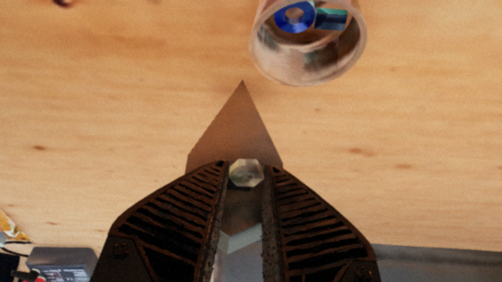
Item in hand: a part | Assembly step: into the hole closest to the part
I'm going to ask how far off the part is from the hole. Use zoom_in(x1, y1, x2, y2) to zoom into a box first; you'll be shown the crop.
zoom_in(190, 130, 290, 230)
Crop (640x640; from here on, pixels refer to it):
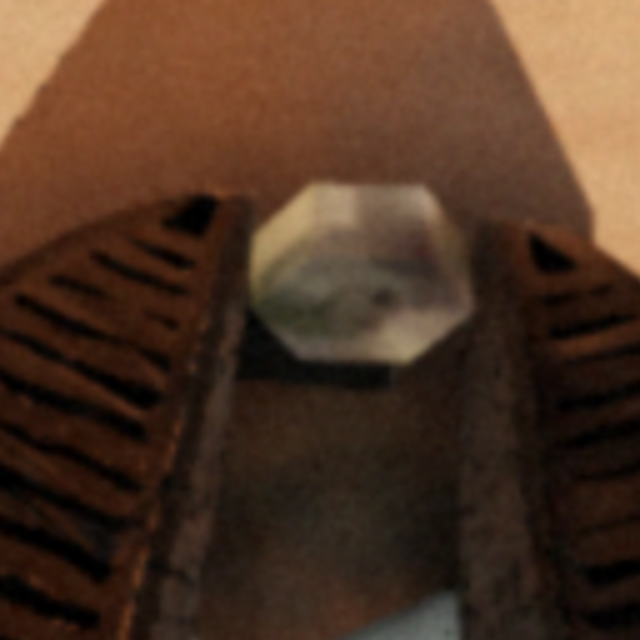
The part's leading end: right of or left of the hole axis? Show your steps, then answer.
Leading end at (353, 325), hole at (280, 334)
Gap along the axis ≈ 5.6 mm
Pushed straight in, it lands at (346, 370)
Its miss has a component of 69.8 px right
Scale that way ≈ 15.92 px/mm
Offset = 69.8 / 15.92 = 4.4 mm
Answer: Right
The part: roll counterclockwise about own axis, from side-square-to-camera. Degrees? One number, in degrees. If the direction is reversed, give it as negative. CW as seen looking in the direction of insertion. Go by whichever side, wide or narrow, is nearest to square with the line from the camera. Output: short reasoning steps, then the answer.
Across its leading end, its midline runs from (285, 324) to (420, 327)
Square to the camera, that would run from (286, 315) to (420, 336)
So it's rolled about 9° counterclockwise
Answer: 9
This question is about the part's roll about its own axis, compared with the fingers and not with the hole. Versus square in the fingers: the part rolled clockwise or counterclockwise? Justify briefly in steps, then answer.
Across its leading end, its midline runs from (285, 324) to (420, 327)
Square in the fingers, that would run from (285, 318) to (420, 332)
So it's rolled about 6° counterclockwise
Answer: Counterclockwise
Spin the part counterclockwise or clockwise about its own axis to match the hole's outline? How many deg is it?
5° clockwise
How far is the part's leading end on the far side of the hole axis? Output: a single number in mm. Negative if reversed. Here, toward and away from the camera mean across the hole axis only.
-2.0
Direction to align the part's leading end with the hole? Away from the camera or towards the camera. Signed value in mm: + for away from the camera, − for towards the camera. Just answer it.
2.0
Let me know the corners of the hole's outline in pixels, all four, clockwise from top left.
(168, 277), (400, 297), (395, 392), (157, 372)
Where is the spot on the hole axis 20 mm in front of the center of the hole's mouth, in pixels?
(298, 157)
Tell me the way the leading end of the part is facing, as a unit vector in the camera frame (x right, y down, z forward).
[-0.10, 0.61, 0.78]
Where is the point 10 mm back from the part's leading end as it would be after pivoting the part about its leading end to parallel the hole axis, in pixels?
(365, 238)
